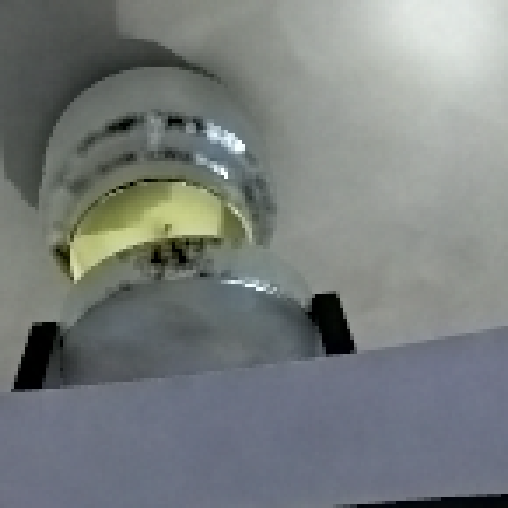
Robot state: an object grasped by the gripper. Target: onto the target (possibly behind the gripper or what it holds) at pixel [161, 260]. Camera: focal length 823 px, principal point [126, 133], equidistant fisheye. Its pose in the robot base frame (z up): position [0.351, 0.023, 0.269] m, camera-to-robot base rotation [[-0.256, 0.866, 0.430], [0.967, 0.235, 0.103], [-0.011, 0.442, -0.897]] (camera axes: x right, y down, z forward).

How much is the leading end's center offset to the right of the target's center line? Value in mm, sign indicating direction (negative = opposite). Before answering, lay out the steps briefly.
Leading end at [188, 324], target at [161, 260]
Gap along the axis ≈ 47.7 mm
Pushed straight on, it lands at [180, 222]
Its miss has a component of 21.4 px right
Scale that way ≈ 3.31 px/mm
Offset = 21.4 / 3.31 = 6.5 mm
Answer: 6.5
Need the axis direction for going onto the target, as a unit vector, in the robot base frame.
[0.00, 0.00, -1.00]
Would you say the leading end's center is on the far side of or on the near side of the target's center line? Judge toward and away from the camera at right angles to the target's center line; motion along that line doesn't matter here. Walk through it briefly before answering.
Leading end at [188, 324], target at [161, 260]
Gap along the axis ≈ 47.7 mm
Pushed straight on, it lands at [180, 222]
Its miss has a component of 36.9 px to the near side
Scale that way ≈ 2.74 px/mm
Offset = 36.9 / 2.74 = 13.5 mm
Answer: Near side
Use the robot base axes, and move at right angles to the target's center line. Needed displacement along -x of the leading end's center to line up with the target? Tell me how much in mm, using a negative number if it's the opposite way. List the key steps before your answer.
Move right ≈ -6.5 mm, along [-0.33, 0.94, 0.00]
Move to the far side ≈ 13.5 mm, along [0.94, 0.33, 0.00]
x: -6.5 × -0.33 + 13.5 × 0.94 = 14.8 mm
Answer: -14.8
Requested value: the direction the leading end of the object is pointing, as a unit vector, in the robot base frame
[-0.19, -0.06, -0.98]
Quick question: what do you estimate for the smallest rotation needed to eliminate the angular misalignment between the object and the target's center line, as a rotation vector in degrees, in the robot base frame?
[3, -11, 0]
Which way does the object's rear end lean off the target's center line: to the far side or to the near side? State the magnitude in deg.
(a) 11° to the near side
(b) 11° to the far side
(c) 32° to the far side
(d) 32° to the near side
b
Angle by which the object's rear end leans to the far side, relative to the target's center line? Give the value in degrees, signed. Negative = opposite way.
11
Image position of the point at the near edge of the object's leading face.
[184, 234]
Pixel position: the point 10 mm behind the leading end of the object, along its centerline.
[190, 356]
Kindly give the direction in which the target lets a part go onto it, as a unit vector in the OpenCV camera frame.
[0.01, -0.44, 0.90]
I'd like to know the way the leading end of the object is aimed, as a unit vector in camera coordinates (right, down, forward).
[0.01, -0.61, 0.79]
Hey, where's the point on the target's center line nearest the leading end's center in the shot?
[165, 365]
